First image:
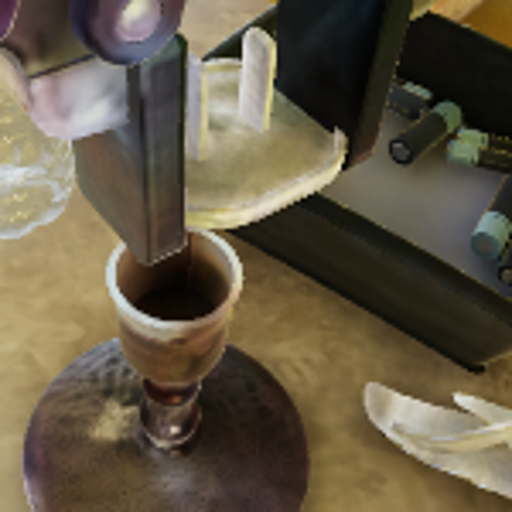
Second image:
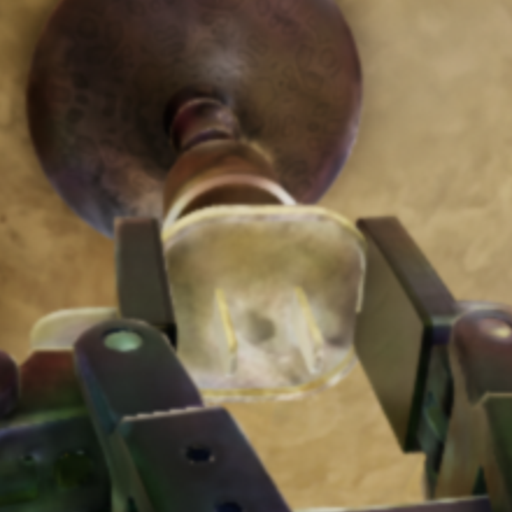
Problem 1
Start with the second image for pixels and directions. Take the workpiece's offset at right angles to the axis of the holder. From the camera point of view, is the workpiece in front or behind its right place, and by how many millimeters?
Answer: In front, 9.5 mm

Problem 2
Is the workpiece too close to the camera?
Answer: Yes.

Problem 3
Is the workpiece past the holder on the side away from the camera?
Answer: No
